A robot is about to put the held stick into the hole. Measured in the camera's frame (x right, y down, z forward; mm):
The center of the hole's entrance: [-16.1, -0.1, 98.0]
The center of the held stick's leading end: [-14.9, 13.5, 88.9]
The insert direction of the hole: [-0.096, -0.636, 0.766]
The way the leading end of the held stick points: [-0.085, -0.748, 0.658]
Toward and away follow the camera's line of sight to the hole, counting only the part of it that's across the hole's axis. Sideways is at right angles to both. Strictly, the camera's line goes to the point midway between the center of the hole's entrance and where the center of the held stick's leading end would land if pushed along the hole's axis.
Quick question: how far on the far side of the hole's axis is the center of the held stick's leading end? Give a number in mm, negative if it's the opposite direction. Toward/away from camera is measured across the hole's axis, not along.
4.6

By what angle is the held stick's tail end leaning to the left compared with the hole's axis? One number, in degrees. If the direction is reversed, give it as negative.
-1

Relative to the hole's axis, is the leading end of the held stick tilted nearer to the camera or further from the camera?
nearer
